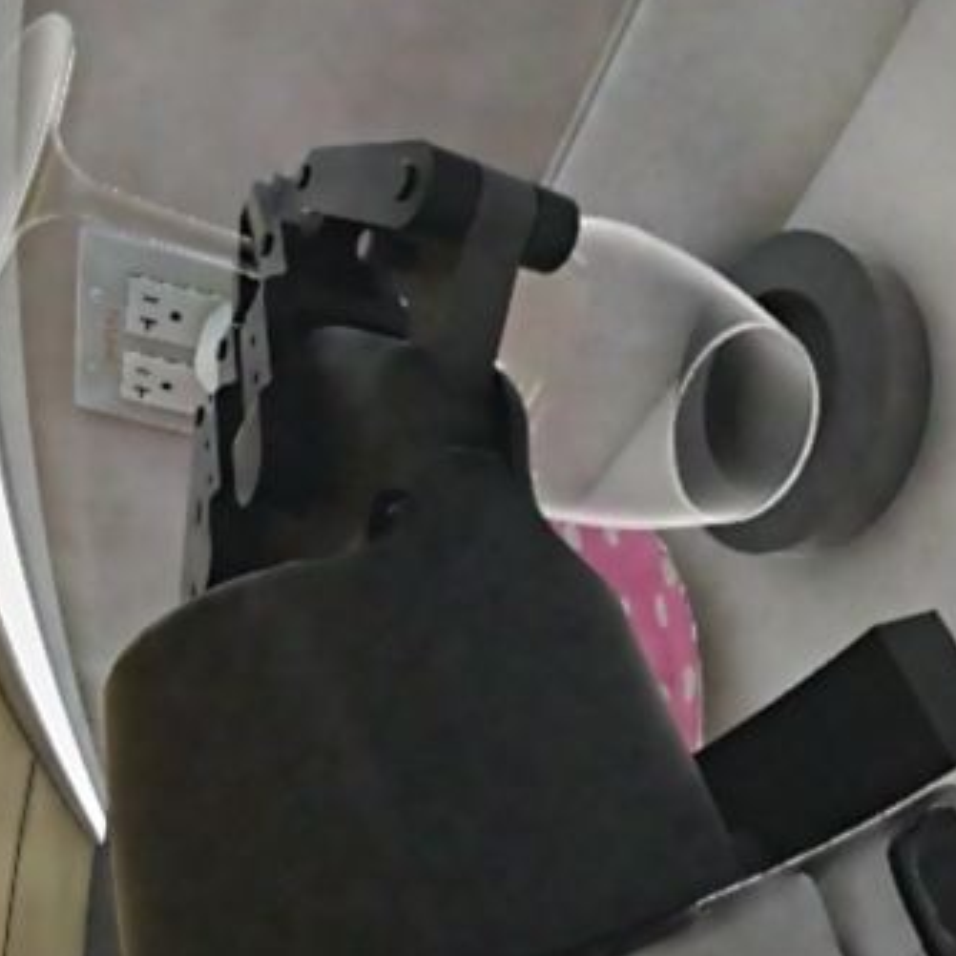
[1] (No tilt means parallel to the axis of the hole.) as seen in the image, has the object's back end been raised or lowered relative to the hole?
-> it's been raised.
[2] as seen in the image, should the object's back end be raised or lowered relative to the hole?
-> it should be lowered.
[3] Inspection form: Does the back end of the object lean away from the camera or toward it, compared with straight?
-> The back end leans 6° toward the camera.
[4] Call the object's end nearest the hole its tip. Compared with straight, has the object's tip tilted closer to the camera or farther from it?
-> Farther from the camera.
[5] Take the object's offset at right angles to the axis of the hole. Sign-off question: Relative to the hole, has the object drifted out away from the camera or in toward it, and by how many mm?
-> In toward the camera, 17 mm
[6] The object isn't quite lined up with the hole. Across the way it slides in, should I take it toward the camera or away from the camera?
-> away
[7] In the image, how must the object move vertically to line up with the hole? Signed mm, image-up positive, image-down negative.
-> +12 mm
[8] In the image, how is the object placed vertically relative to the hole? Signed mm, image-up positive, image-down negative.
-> -12 mm
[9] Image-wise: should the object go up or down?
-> Up
